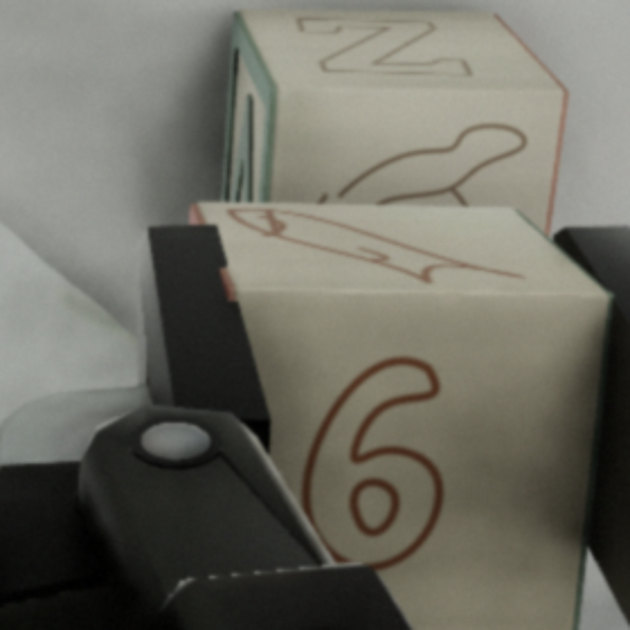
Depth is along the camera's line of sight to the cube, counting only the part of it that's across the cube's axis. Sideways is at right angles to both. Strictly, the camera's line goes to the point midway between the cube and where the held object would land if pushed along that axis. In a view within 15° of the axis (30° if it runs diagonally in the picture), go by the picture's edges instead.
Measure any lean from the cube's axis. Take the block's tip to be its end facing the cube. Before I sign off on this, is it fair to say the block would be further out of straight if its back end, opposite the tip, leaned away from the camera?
No
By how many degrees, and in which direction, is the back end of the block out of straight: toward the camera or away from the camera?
7°, toward the camera
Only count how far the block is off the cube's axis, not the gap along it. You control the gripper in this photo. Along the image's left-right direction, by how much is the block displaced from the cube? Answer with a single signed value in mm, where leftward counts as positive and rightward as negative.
+11 mm
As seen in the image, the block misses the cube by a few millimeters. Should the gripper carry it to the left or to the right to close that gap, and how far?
To the right, 11 mm
